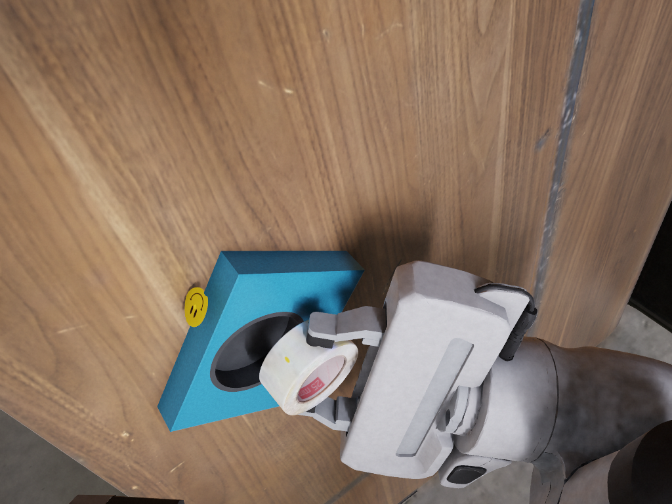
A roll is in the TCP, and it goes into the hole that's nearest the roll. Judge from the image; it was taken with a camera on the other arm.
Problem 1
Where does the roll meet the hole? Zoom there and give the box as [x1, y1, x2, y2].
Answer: [130, 250, 340, 460]
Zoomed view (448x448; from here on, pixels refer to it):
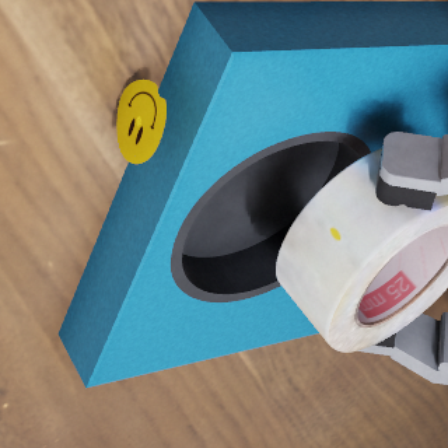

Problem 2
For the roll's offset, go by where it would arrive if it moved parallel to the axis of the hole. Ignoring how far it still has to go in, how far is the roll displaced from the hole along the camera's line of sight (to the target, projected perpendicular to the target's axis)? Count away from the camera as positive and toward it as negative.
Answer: +10.0 mm

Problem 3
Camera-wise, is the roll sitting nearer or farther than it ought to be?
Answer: farther

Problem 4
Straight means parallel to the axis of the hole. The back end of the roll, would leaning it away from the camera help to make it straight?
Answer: No

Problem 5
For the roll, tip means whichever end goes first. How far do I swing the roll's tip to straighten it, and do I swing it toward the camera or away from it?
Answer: 6°, away from the camera

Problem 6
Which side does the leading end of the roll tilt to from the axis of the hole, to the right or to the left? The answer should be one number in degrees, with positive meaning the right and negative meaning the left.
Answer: -4

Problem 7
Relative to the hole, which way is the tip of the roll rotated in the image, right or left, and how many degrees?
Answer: Left, 4 degrees

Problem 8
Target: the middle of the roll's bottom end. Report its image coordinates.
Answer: (354, 217)

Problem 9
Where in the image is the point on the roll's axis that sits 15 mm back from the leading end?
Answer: (382, 248)

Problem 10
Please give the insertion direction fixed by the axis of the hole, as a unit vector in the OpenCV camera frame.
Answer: [-0.56, -0.60, 0.58]

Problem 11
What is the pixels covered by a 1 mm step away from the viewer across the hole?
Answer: 1.6

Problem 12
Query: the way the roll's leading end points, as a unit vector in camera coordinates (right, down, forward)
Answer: [-0.64, -0.60, 0.48]

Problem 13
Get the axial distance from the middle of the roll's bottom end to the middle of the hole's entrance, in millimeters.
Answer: 11.2 mm

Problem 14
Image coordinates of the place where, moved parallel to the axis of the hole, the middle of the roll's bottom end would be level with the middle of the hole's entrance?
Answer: (337, 194)
